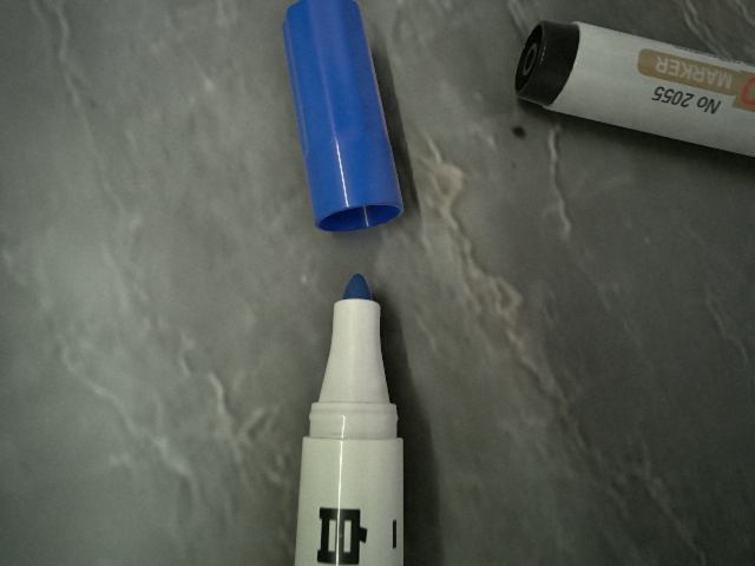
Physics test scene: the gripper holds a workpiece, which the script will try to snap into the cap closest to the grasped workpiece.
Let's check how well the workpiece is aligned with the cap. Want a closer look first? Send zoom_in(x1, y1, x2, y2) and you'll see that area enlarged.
zoom_in(190, 170, 540, 520)
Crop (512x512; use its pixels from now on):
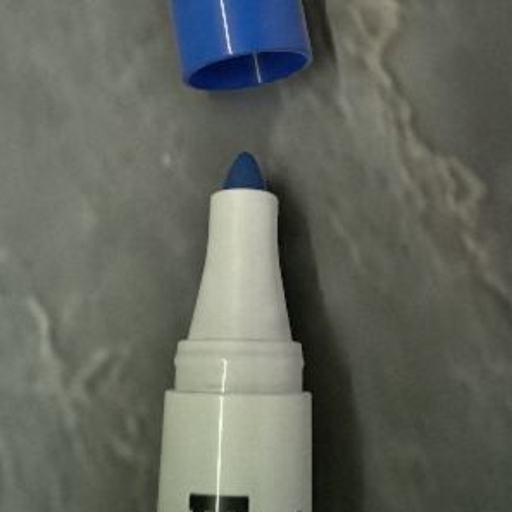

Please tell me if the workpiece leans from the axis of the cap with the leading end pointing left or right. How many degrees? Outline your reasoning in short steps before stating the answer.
Leading end at [245, 152]
30 mm back along its center line: [236, 463]
If it were straight, that would be at [299, 445]
The difference has a component of 62.0 px left
At about 10.51 px/mm, that's 62.0 / 10.51 = 5.9 mm
Its rear end leans asin(5.9 / 30) = 11° that way, so its leading end points right
Answer: 11° right

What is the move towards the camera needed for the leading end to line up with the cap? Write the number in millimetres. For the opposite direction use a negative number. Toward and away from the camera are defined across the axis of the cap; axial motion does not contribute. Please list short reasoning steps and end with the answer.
Leading end at [245, 152], cap at [247, 71]
Gap along the axis ≈ 8.5 mm
Pushed straight in, it lands at [231, 74]
Its miss has a component of 0.1 px towards the camera
Scale that way ≈ 2.5 px/mm
Offset = 0.1 / 2.5 = 0.0 mm
Answer: 0.0

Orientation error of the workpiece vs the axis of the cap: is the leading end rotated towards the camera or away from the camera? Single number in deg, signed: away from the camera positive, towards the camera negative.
+11

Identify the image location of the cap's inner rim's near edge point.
[245, 55]

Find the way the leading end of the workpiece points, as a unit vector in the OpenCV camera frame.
[0.02, -0.95, 0.30]
